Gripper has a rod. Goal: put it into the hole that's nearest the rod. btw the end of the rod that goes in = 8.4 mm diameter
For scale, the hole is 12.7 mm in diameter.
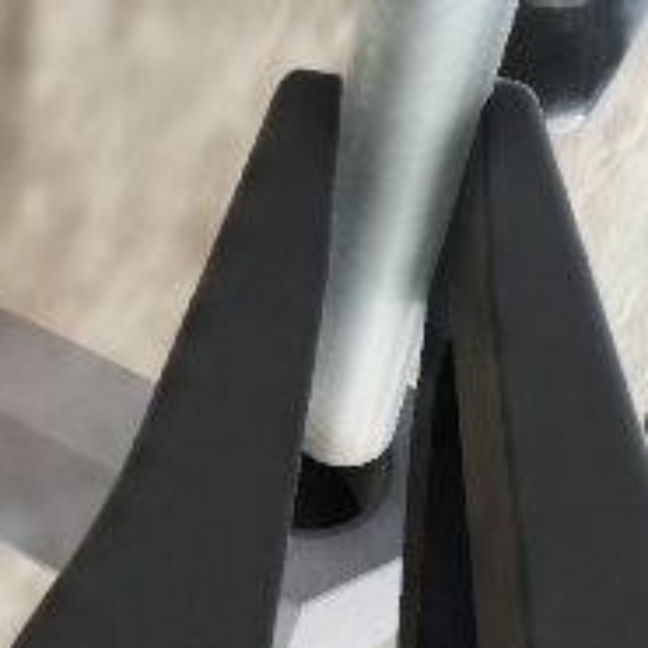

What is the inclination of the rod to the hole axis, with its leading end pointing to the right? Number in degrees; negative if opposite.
2
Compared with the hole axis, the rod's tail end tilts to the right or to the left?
Left
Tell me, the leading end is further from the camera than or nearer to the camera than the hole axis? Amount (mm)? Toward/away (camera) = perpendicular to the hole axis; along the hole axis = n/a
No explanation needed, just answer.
2 mm further
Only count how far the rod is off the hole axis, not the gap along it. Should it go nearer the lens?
Yes
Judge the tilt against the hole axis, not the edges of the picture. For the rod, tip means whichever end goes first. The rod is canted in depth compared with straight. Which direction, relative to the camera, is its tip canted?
Toward the camera
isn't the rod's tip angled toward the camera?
yes
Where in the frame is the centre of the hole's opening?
(306, 457)
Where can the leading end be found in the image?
(340, 425)
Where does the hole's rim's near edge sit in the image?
(285, 527)
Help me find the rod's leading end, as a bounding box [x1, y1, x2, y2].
[287, 381, 392, 471]
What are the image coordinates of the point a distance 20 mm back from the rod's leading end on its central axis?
(376, 272)
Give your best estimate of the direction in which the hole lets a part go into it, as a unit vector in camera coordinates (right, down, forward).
[-0.23, 0.47, 0.86]
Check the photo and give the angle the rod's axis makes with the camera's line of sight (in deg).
32
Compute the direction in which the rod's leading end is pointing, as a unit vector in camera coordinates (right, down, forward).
[-0.20, 0.52, 0.83]
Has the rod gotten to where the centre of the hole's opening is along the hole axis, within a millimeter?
No
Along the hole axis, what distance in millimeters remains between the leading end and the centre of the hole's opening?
3 mm
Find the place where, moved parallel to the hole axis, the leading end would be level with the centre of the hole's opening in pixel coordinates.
(333, 445)
